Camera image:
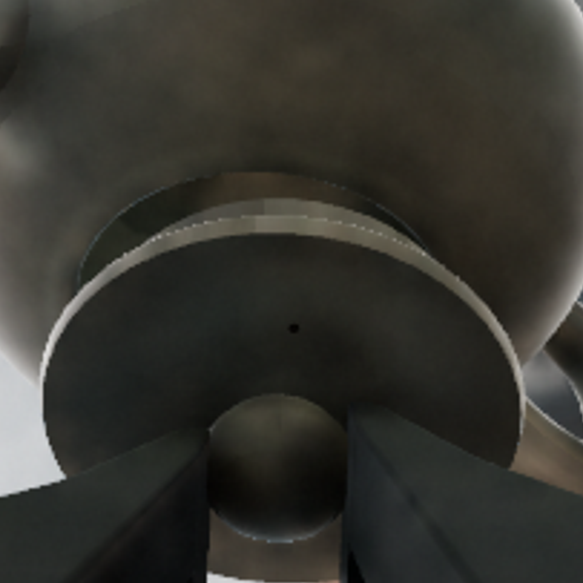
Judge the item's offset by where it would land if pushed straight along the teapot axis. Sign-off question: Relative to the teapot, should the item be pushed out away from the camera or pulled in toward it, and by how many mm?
Out away from the camera, 5.5 mm
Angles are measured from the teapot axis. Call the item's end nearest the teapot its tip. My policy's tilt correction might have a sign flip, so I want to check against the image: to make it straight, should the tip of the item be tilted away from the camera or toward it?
The tip should be tilted toward the camera.
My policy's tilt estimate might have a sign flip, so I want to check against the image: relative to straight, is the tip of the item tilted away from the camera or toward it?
The tip is tilted away from the camera.
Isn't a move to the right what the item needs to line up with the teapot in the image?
No
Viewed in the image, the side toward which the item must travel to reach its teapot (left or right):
Left
